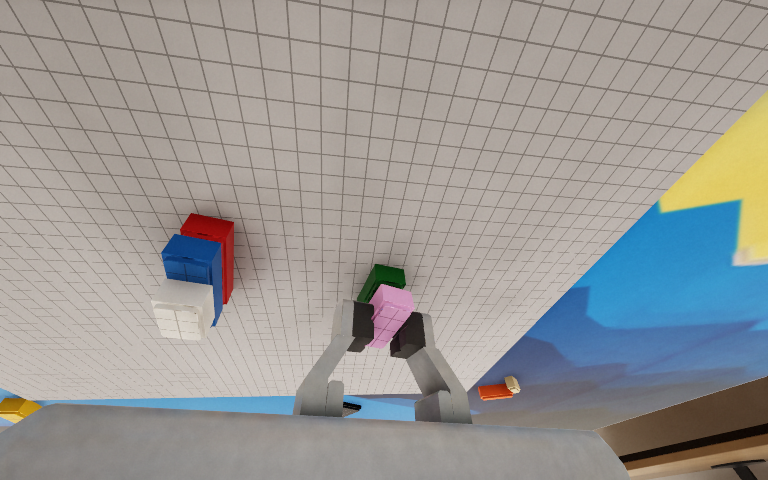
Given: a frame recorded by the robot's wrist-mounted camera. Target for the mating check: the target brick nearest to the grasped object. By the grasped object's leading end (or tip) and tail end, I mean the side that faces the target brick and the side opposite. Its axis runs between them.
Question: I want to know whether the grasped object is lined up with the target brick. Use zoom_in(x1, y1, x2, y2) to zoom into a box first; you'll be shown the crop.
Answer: zoom_in(340, 260, 440, 360)
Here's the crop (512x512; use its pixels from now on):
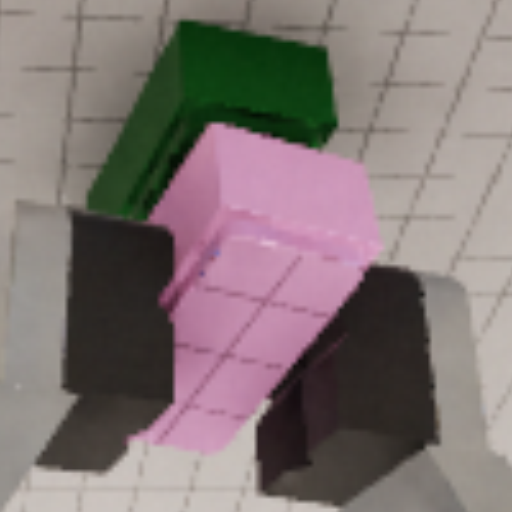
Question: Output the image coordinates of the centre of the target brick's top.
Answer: [206, 222]
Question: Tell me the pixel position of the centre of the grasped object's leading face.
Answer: [212, 252]
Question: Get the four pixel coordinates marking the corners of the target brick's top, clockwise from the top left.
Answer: [190, 122], [330, 147], [219, 308], [94, 290]
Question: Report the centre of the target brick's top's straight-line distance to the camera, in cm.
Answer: 14.6 cm
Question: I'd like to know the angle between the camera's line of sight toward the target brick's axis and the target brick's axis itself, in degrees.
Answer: 56.8°
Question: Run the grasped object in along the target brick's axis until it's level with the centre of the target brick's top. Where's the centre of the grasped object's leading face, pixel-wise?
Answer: [210, 206]
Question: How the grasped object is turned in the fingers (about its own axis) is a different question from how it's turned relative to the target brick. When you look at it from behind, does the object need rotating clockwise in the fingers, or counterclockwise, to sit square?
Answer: counterclockwise
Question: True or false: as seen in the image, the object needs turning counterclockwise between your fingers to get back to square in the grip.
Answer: True
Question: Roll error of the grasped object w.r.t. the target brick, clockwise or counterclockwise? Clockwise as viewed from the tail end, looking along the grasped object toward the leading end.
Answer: Clockwise
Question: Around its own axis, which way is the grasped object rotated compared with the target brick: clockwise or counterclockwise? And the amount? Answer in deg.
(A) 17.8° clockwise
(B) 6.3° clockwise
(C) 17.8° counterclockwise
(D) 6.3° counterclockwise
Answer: B
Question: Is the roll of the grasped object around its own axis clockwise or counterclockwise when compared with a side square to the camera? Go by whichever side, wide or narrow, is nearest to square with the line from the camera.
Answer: Clockwise
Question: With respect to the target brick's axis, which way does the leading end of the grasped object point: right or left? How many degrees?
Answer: Left, 2.2°
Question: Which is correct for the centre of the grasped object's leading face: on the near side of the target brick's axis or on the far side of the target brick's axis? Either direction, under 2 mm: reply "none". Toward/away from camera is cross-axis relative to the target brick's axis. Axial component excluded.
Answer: Near side
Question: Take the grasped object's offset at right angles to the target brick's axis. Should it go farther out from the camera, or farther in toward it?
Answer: Farther out from the camera, 3 mm.
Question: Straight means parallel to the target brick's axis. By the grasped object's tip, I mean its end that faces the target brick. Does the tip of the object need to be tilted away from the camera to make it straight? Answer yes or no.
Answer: no
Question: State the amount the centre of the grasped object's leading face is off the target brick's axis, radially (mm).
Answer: 3 mm
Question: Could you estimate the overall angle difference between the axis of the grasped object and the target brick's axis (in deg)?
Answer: 7.4°
